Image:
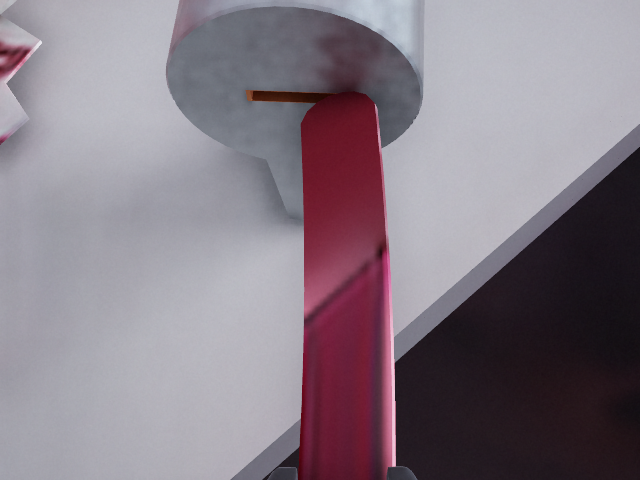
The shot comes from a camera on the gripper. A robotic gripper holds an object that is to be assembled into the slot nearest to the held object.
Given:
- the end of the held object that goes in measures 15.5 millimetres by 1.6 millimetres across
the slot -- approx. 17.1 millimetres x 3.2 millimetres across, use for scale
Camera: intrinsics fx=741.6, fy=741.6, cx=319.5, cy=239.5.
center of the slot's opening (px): [294, 97]
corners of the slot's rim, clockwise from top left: [250, 90], [337, 93], [337, 103], [252, 100]
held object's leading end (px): [340, 95]
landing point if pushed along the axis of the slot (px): [340, 94]
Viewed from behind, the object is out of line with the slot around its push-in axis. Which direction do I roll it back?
Clockwise
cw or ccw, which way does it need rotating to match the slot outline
cw
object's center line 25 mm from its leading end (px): [340, 208]
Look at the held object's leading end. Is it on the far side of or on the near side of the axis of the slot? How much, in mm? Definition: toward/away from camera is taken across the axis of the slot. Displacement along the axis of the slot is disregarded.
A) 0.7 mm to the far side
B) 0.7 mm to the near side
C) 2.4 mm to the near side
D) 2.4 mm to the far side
C
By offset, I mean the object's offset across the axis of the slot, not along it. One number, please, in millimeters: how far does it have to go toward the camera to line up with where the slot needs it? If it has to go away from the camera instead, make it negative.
-2.4 mm
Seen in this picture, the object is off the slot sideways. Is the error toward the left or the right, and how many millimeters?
Toward the right, 8.9 mm
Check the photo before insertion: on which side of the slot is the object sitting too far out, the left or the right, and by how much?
The right, 8.9 mm
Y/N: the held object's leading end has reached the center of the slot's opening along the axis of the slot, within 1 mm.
yes
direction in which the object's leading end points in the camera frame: [0.01, -0.90, 0.44]
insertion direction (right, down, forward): [0.07, -0.90, 0.44]
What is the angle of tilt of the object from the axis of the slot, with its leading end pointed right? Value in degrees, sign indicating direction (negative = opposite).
-3
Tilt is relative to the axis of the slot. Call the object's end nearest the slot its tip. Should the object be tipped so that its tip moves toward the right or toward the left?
Its tip should move toward the right.
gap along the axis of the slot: 0.3 mm
